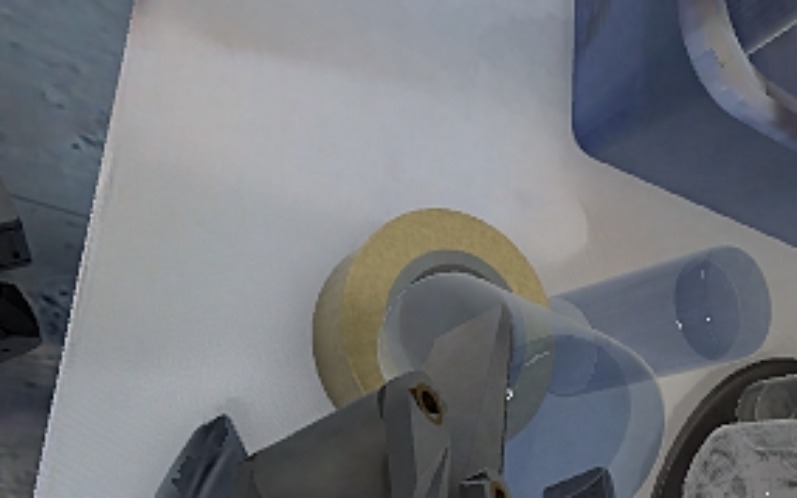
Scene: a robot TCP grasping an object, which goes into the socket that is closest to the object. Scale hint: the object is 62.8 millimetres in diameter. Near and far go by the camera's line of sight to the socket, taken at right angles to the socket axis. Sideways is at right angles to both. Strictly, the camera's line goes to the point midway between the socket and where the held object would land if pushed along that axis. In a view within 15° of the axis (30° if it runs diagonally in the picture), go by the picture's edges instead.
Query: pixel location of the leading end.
(449, 346)
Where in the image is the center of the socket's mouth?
(460, 330)
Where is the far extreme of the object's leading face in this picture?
(516, 329)
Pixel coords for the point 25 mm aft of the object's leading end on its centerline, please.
(466, 359)
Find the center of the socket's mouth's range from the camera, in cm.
28.6 cm
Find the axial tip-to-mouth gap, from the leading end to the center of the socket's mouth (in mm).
17.7
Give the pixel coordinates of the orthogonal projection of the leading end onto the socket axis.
(481, 323)
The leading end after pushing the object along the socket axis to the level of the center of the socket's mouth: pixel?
(430, 353)
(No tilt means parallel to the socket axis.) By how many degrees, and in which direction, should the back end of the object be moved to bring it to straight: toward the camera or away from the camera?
21°, away from the camera
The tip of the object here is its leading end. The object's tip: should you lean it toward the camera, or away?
toward
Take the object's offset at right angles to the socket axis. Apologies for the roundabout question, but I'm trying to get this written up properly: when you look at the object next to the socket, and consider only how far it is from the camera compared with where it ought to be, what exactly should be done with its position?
Move it farther from the camera
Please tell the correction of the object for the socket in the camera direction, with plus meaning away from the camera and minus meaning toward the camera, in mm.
+19.8 mm
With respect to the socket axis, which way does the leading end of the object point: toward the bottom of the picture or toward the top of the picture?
up
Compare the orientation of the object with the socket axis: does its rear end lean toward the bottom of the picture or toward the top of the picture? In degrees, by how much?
16° down
